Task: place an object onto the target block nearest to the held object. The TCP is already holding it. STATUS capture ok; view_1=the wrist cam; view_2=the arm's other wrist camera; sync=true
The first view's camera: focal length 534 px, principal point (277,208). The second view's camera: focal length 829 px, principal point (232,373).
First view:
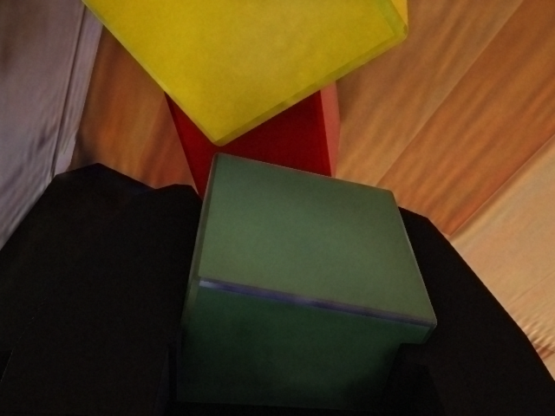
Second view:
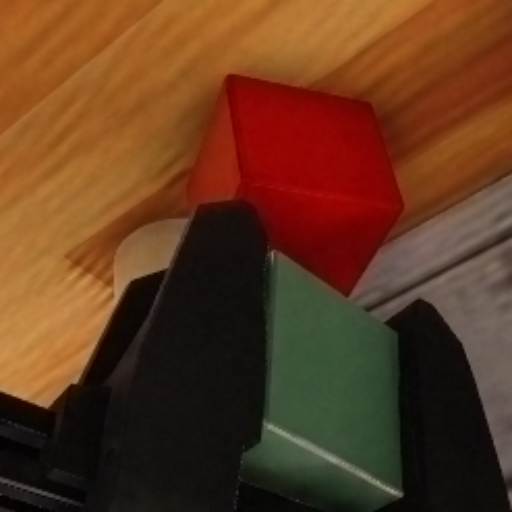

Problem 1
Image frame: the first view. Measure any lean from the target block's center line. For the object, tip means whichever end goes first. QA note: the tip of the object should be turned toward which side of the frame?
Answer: Right

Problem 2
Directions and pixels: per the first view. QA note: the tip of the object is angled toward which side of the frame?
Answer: Left

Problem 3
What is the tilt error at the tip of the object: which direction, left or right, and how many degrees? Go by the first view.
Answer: Left, 7°

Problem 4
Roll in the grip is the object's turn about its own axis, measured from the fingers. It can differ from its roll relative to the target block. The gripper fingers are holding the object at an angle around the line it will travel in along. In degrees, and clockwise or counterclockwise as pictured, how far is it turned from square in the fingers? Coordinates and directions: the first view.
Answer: 9 degrees, clockwise

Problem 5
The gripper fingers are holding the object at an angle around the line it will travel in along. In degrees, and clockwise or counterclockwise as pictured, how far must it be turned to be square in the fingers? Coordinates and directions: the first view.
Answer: 9 degrees, counterclockwise

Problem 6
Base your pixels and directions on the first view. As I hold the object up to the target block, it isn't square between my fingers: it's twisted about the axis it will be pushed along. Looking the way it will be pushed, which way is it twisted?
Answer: Clockwise

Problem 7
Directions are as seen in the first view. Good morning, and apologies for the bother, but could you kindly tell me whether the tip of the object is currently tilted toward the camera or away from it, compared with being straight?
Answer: Away

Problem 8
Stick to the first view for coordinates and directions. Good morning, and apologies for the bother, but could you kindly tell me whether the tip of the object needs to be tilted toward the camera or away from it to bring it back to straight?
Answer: Toward

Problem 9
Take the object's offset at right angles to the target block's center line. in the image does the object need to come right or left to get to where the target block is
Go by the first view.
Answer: left

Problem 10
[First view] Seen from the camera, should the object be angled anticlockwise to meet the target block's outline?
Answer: Yes

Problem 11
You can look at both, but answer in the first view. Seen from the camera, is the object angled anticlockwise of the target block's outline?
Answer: No

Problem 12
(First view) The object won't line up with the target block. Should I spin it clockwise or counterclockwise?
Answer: Spin it 24° counterclockwise.
